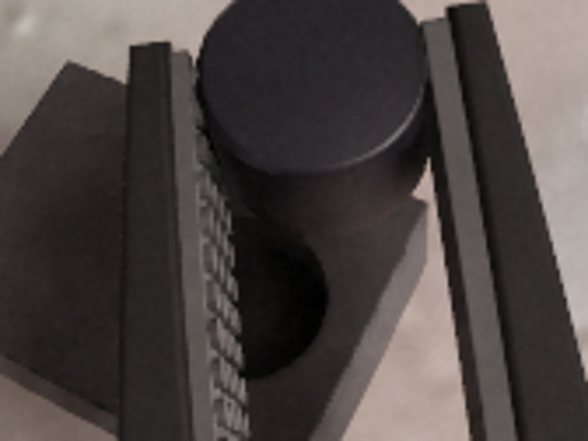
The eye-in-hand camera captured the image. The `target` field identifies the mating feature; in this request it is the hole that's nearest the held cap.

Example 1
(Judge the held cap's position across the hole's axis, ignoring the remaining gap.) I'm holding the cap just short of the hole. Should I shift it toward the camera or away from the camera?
I should shift it toward the camera.
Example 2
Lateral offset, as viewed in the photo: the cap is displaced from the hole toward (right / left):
Right
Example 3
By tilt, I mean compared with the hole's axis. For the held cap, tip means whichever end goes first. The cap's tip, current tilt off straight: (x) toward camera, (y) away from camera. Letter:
y
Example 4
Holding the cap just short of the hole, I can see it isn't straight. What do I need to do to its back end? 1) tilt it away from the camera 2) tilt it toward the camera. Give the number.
1
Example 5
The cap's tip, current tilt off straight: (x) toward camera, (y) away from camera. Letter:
y
